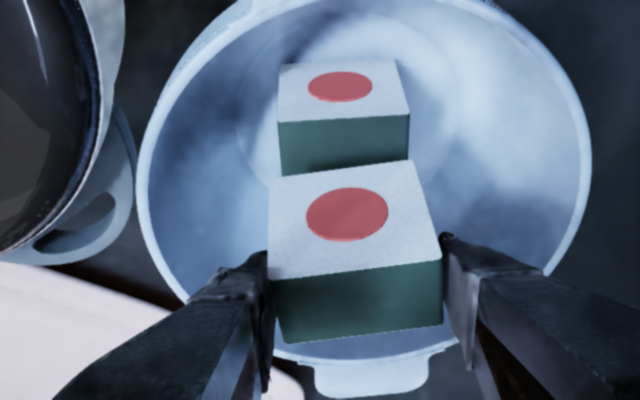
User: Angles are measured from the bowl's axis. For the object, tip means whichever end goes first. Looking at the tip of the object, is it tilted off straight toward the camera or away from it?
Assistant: Toward
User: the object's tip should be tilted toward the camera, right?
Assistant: no
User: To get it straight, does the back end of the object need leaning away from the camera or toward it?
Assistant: Toward the camera
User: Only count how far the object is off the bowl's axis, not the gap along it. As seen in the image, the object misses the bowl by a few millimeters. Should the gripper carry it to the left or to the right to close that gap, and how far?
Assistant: To the right, 5.1 mm
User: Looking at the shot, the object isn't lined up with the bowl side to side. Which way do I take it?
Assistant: Right
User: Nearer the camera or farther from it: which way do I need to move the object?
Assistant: Farther from it.
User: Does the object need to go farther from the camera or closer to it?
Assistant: Farther from the camera, by 6.8 mm.
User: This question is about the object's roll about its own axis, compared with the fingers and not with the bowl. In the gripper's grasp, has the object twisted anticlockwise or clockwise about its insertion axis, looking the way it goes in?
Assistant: Anticlockwise
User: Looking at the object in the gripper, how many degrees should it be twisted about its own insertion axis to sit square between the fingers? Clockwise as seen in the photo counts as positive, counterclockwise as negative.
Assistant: 5°
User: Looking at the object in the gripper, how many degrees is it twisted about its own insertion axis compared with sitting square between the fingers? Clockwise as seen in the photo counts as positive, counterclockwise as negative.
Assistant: -5°
